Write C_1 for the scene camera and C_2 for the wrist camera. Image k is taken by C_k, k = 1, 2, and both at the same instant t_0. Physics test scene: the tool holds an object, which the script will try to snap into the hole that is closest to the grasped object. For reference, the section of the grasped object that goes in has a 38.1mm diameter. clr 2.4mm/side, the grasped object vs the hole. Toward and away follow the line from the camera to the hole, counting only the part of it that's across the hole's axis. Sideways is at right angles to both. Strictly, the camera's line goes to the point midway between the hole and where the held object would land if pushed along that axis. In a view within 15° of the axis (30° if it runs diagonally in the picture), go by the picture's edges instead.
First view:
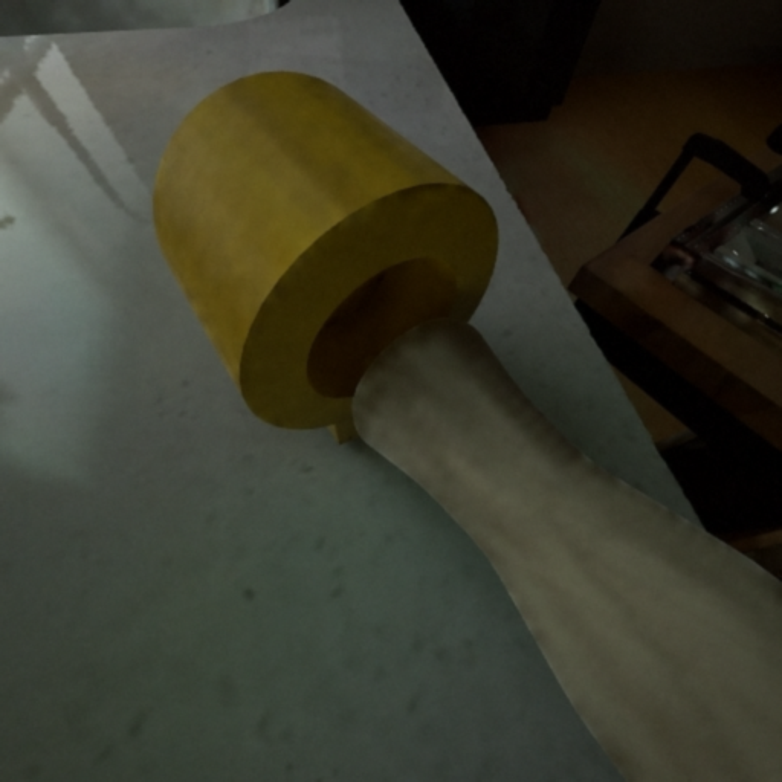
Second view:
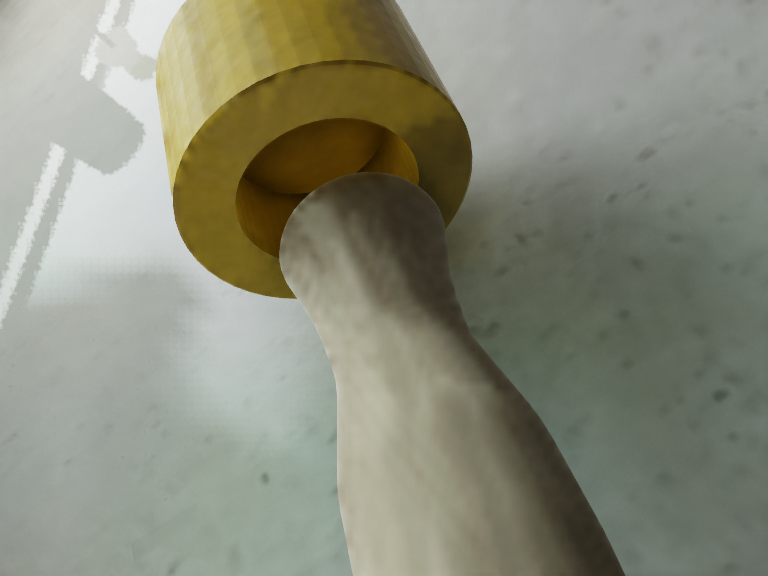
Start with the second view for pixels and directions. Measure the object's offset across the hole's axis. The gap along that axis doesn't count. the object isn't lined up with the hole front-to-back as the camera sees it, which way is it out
back, away from the camera
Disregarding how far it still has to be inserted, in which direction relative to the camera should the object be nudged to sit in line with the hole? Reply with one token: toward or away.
toward
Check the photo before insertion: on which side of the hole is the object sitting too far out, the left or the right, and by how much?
The right, 3.5 mm
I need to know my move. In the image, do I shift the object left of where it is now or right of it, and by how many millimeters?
Left of it, 3.5 mm
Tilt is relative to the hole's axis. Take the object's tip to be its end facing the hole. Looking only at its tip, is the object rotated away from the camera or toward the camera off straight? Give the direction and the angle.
Away from the camera, 5°
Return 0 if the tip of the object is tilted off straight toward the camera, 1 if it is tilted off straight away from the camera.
1
